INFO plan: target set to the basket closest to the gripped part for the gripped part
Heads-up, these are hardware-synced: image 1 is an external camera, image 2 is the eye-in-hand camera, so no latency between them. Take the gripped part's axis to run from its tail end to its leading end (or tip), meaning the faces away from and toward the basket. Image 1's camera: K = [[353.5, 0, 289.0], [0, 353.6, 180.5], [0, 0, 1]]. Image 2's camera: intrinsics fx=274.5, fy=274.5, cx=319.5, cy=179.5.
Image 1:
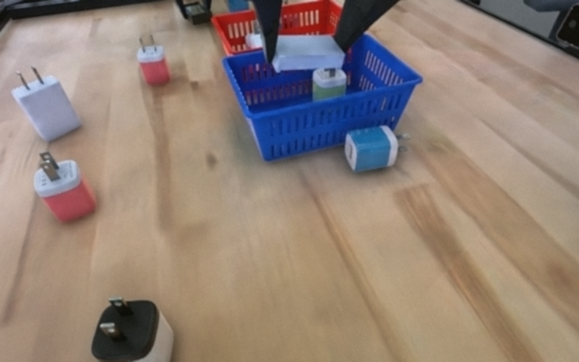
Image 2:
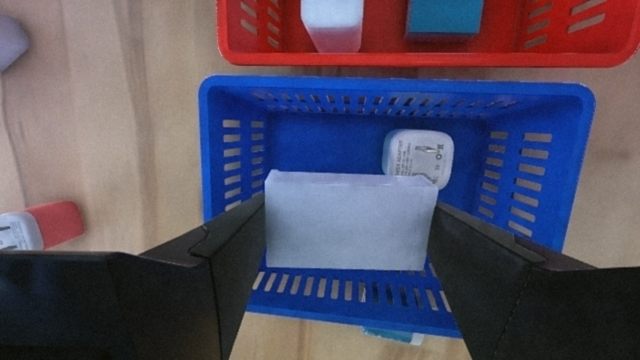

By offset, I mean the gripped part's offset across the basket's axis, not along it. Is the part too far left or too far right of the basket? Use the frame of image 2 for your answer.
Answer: left
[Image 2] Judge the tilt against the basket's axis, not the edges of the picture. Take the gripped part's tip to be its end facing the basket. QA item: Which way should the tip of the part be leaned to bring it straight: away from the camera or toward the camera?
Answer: The tip should be leaned 8° away from the camera.
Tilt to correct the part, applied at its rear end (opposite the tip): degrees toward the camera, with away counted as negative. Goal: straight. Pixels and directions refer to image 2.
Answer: 8°
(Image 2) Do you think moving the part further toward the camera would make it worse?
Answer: Yes
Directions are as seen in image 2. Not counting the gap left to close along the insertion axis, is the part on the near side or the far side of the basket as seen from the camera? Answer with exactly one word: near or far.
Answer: near
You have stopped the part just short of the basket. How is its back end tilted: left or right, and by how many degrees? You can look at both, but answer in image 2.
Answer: Right, 8°
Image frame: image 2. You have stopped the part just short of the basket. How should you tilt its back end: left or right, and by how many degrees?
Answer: Left, 8°
